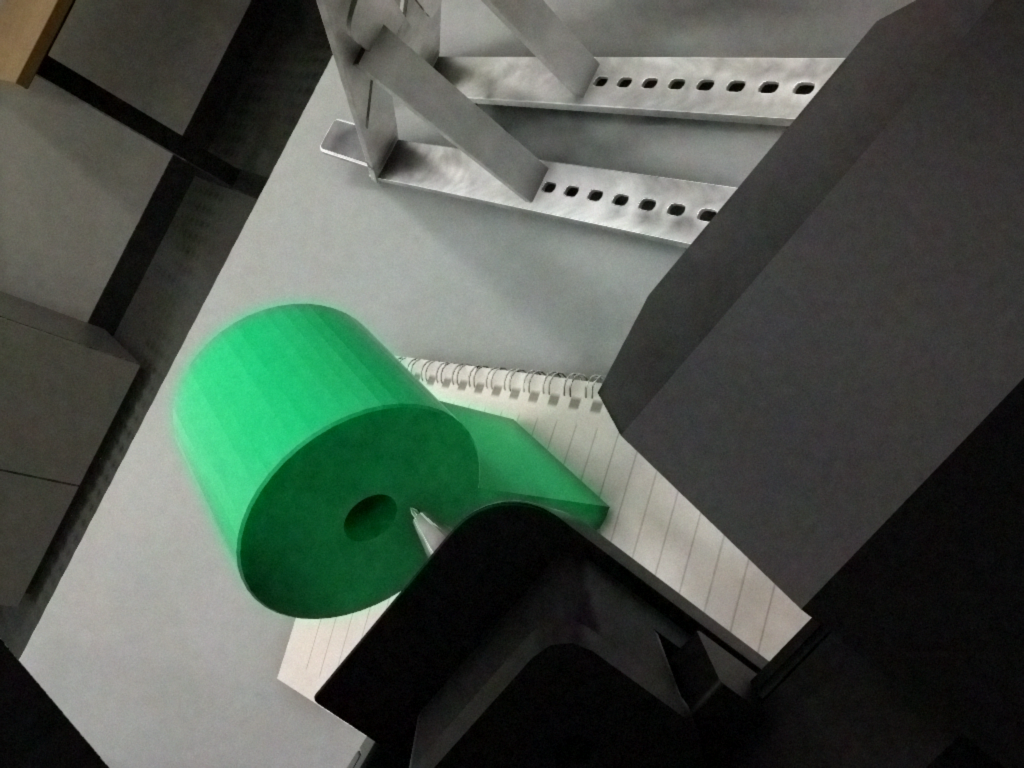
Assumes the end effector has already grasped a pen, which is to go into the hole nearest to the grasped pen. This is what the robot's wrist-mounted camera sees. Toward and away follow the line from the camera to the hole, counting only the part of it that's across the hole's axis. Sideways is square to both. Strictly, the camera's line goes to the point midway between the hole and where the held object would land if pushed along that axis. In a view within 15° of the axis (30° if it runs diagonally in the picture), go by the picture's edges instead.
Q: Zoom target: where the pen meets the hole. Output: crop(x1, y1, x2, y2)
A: crop(310, 410, 470, 570)
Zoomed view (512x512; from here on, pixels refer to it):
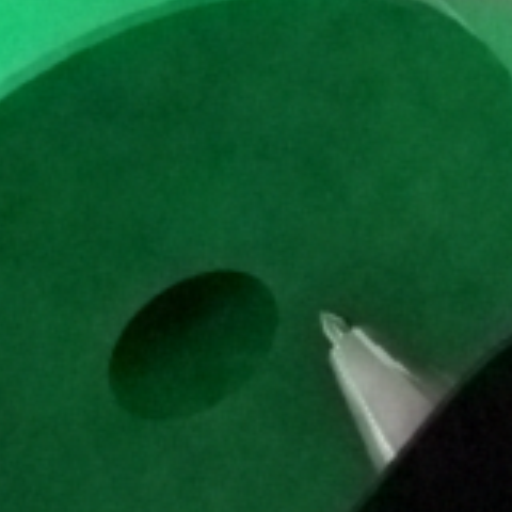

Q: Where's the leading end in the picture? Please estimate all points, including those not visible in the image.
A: (323, 312)

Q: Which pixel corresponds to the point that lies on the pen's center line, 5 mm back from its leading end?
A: (368, 365)

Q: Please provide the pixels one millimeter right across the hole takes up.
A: 15.5

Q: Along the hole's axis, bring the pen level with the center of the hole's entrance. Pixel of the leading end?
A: (290, 271)

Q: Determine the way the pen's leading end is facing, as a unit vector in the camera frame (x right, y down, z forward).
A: [-0.65, -0.62, 0.44]

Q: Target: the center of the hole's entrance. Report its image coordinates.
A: (194, 346)

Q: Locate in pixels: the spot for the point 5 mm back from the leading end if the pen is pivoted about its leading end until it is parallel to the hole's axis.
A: (359, 358)

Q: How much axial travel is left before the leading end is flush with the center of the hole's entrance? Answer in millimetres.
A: 5 mm

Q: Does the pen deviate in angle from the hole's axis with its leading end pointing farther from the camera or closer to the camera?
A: Closer

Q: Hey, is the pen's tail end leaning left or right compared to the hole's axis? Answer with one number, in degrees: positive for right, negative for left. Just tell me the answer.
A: 2

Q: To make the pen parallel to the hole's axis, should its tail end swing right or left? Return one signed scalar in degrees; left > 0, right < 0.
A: 2

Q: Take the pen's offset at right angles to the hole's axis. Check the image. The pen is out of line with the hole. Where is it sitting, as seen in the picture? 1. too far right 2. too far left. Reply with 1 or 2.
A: 1

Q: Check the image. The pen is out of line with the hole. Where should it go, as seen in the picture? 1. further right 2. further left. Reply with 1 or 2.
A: 2
